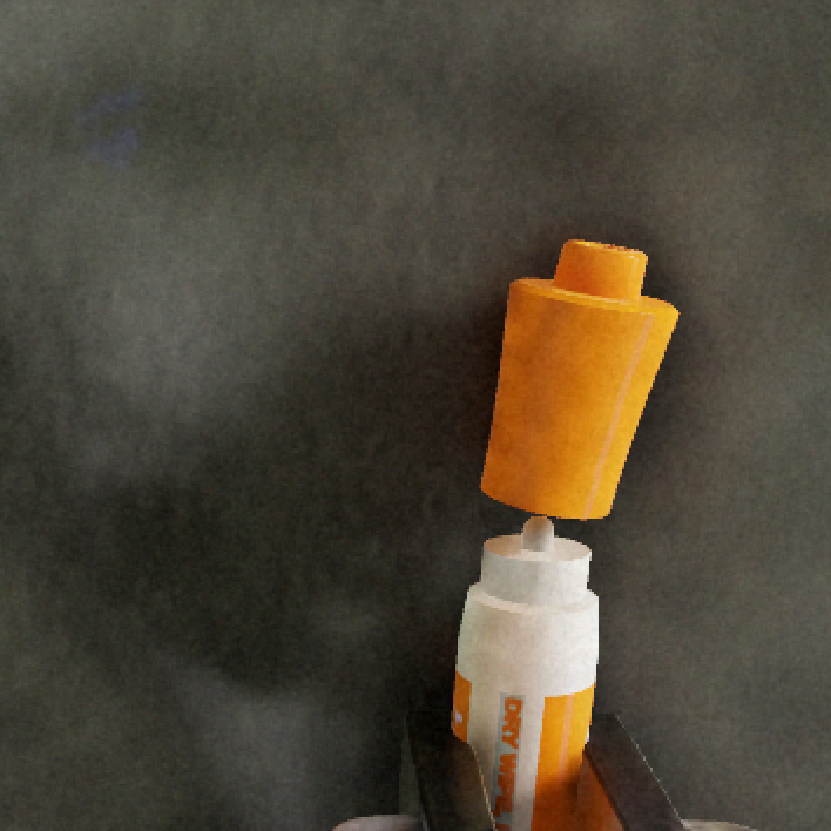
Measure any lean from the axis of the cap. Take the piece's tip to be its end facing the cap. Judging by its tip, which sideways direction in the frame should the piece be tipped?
Right
